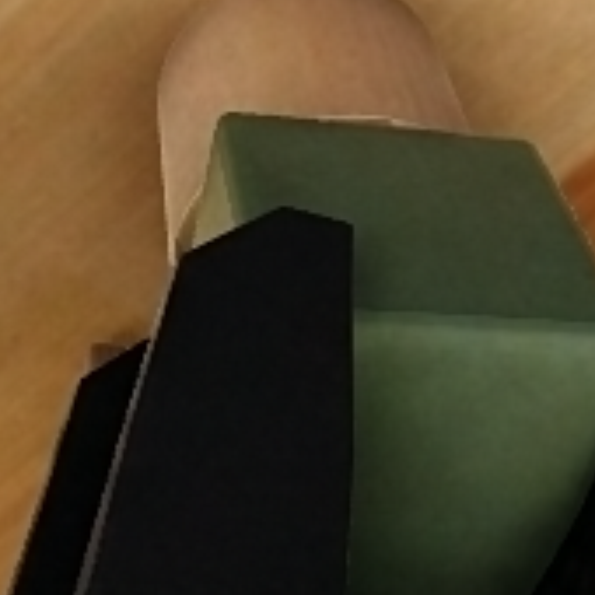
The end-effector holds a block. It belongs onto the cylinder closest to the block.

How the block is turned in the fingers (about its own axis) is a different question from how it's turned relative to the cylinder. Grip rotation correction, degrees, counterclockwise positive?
-11°
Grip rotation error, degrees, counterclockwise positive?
+11°
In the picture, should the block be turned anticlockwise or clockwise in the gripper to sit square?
clockwise
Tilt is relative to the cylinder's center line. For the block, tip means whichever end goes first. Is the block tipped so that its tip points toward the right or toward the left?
Its tip points toward the left.
